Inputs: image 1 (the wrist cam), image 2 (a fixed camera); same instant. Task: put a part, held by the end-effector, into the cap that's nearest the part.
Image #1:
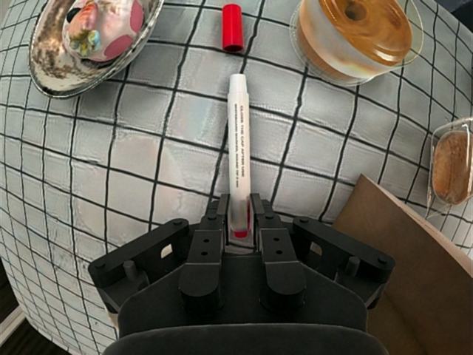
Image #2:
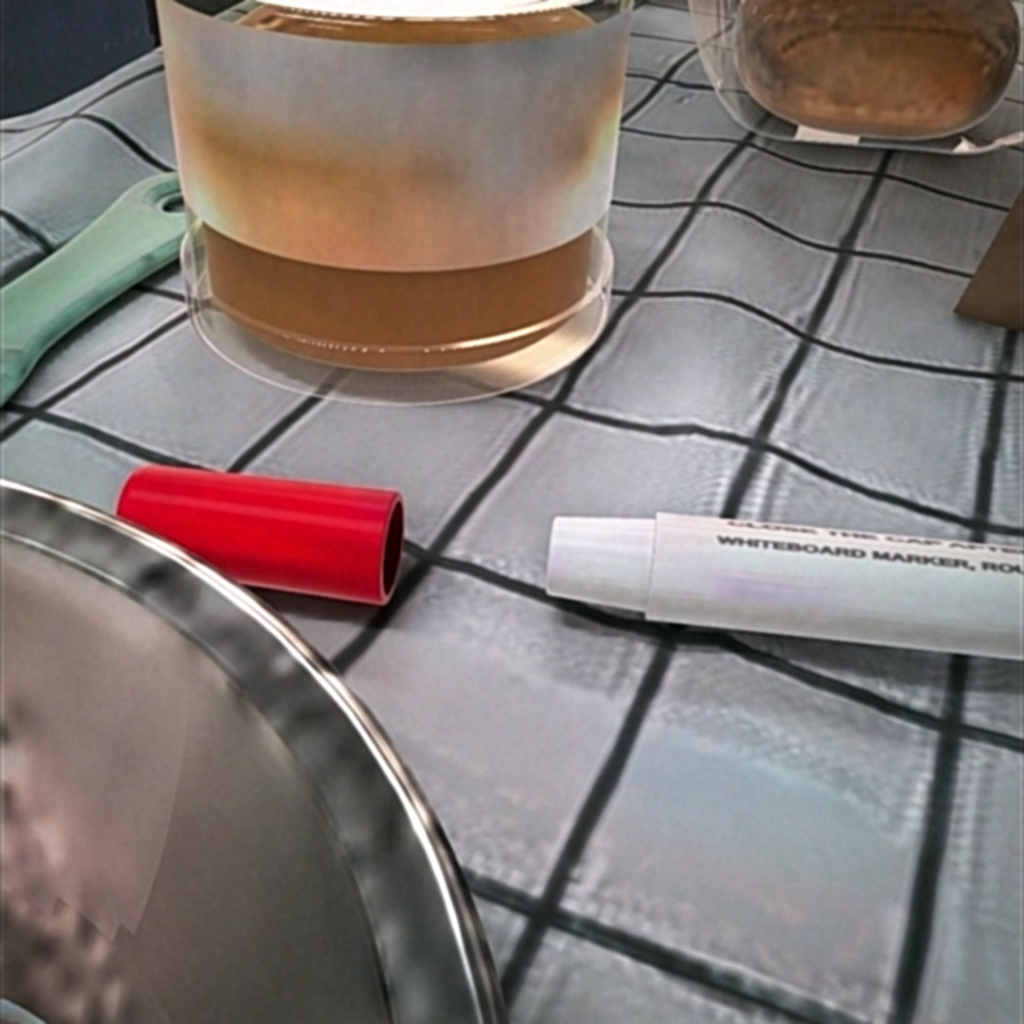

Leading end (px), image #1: [237, 75]
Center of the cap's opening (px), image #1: [233, 48]
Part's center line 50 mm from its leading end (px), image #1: [239, 144]
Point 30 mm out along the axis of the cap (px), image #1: [234, 86]
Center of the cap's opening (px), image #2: [393, 548]
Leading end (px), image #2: [550, 555]
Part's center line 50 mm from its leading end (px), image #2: [917, 592]
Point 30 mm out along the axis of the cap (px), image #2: [606, 575]
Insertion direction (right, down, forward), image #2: [-0.99, -0.12, 0.07]
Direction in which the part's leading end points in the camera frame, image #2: [-0.99, -0.10, 0.11]
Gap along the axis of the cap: 2.19 cm
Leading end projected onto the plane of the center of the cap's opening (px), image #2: [397, 535]
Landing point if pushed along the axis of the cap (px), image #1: [236, 48]
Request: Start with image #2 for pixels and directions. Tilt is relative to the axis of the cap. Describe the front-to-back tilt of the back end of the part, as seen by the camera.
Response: Leaning toward the camera
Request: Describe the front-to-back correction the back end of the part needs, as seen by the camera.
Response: Leaning away from the camera
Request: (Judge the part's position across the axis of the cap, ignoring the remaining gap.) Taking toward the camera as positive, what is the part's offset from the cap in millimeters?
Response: -2.1 mm
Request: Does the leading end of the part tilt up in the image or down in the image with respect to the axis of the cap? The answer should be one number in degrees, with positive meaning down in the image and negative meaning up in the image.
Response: 1
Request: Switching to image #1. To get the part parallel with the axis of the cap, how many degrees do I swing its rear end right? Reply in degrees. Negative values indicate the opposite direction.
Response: 1
